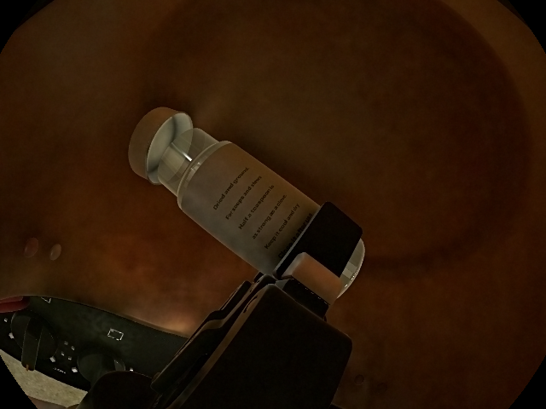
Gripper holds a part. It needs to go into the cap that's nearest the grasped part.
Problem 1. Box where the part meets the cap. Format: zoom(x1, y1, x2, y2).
zoom(80, 0, 350, 270)
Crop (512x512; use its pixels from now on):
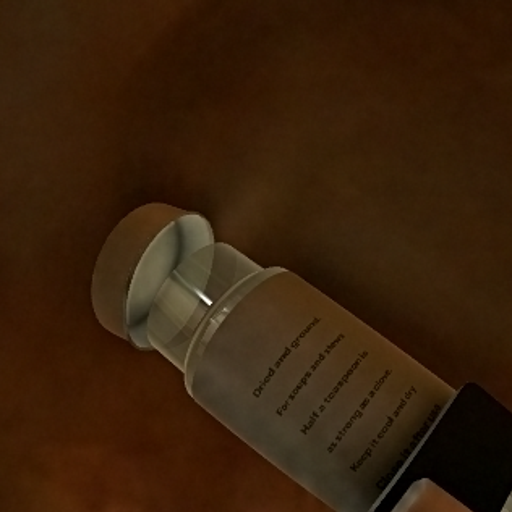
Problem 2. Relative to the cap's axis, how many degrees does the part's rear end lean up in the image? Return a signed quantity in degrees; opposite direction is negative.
-12
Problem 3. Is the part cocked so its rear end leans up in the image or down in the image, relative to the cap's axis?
Down
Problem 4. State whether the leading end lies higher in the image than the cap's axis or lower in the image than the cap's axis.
Lower
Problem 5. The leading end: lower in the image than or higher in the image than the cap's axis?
Lower
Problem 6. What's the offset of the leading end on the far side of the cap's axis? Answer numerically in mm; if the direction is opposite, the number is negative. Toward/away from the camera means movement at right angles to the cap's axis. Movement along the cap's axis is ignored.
6.7
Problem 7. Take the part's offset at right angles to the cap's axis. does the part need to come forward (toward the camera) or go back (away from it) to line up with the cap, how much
forward, 6.7 mm
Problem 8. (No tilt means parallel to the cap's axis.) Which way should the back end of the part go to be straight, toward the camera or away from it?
Away from the camera, by 2°.
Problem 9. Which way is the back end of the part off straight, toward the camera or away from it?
Toward the camera, by 2°.
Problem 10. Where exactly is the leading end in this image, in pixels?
(194, 297)
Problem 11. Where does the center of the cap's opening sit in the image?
(173, 282)
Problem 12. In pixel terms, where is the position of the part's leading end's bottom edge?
(160, 349)
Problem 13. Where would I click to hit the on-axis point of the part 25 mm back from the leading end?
(259, 348)
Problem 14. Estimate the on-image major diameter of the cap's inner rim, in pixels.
144
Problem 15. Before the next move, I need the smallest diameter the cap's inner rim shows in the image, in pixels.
71
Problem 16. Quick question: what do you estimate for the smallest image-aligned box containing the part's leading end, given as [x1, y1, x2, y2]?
[146, 242, 236, 349]
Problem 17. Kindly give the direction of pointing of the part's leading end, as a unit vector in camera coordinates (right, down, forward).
[-0.80, -0.60, 0.03]
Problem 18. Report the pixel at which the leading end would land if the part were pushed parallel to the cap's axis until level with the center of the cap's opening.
(181, 292)
